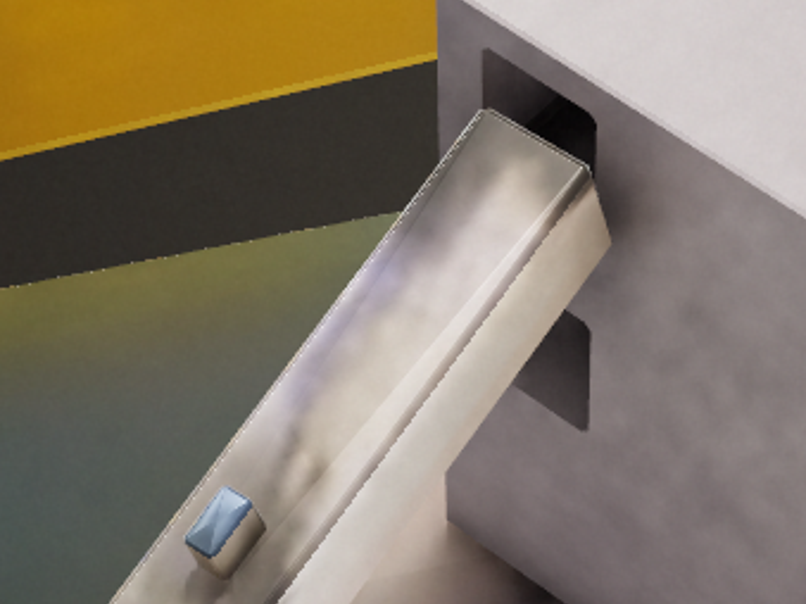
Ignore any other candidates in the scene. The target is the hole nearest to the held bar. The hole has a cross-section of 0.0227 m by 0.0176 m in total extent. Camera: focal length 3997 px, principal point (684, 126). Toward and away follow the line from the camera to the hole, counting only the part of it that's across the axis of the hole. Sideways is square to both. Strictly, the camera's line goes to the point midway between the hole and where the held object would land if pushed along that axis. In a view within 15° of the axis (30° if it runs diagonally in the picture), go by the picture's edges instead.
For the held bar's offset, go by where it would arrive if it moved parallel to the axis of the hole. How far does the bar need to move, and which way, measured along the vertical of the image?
3 mm toward the top

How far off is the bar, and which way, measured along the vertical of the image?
3 mm toward the bottom

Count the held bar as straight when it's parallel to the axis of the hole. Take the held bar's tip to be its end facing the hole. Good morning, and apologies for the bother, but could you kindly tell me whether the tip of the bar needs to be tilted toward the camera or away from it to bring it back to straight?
Away

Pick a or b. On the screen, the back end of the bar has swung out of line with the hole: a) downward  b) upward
a

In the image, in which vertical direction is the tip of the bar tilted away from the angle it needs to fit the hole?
Up

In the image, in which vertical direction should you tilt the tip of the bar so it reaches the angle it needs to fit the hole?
Down

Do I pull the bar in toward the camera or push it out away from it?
Push it out away from the camera, 4 mm.

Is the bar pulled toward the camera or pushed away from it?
pulled

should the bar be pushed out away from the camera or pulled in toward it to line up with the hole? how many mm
pushed out away from the camera, 4 mm
